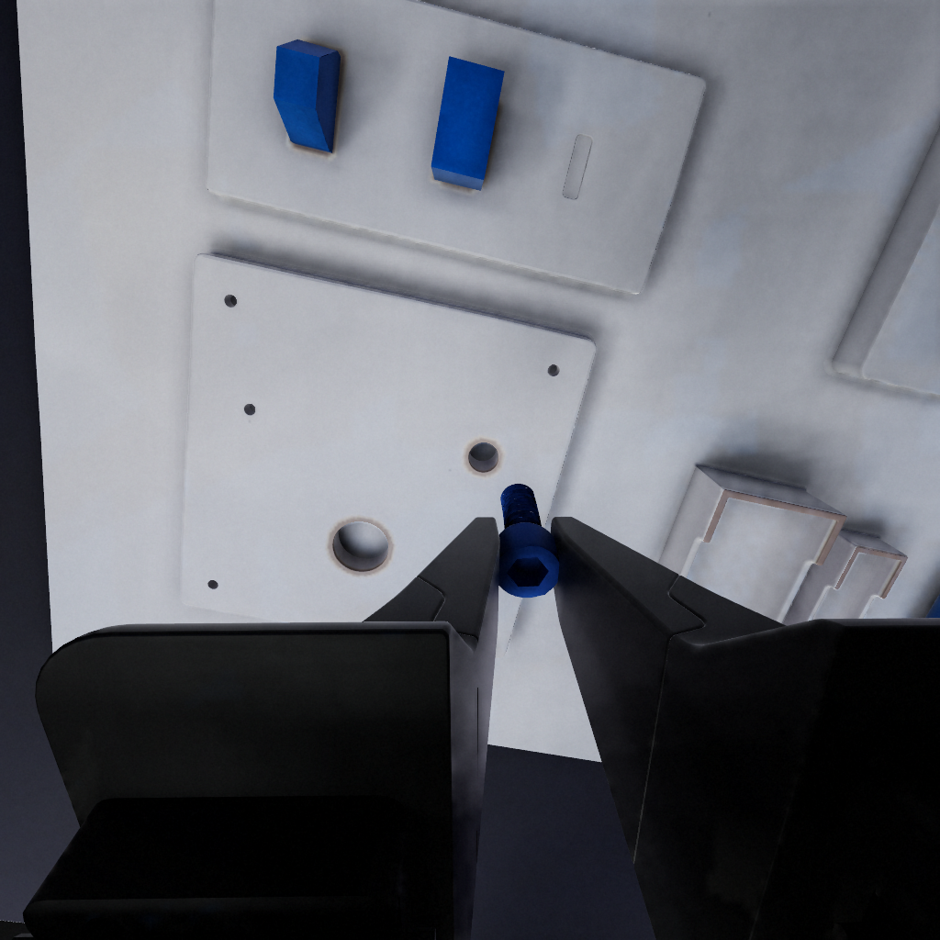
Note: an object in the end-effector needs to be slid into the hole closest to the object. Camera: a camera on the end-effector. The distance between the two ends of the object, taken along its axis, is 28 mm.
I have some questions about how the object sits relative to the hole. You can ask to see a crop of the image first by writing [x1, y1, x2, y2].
[400, 380, 600, 580]
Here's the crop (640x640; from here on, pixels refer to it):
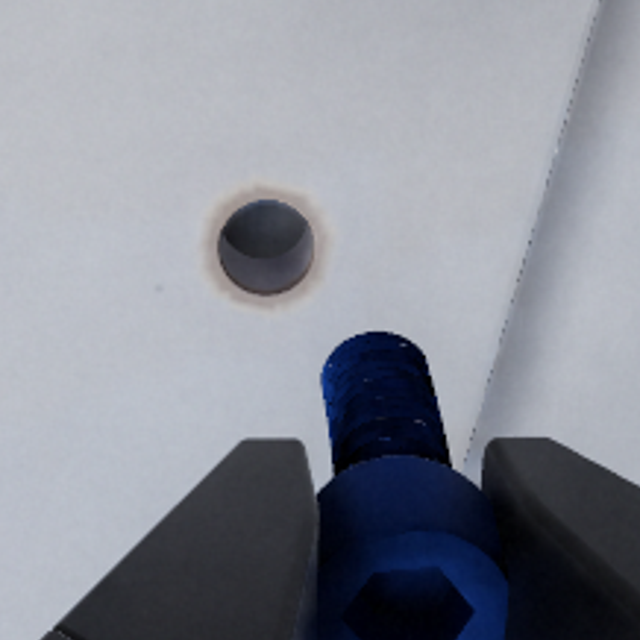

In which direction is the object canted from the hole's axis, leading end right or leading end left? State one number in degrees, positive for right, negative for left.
2

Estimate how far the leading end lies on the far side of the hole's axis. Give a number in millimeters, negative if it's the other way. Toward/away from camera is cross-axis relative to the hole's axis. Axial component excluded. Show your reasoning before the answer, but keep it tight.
Leading end at (375, 374), hole at (265, 248)
Gap along the axis ≈ 36.8 mm
Pushed straight in, it lands at (339, 218)
Its miss has a component of 18.0 px to the near side
Scale that way ≈ 10.15 px/mm
Offset = 18.0 / 10.15 = 1.8 mm
So: -1.8

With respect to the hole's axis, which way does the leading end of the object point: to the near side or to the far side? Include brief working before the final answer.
If it were straight, the object would be seen about 24° from end-on
It's seen about 30° from end-on
Its tail end leans 30 - 24 = 6° to the far side, so its leading end points to the near side
So: near side
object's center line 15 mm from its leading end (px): (391, 489)
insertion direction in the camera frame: [-0.01, -0.35, 0.94]
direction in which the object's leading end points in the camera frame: [0.01, -0.45, 0.89]
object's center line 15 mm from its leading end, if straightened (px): (396, 466)
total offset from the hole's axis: 7.4 mm
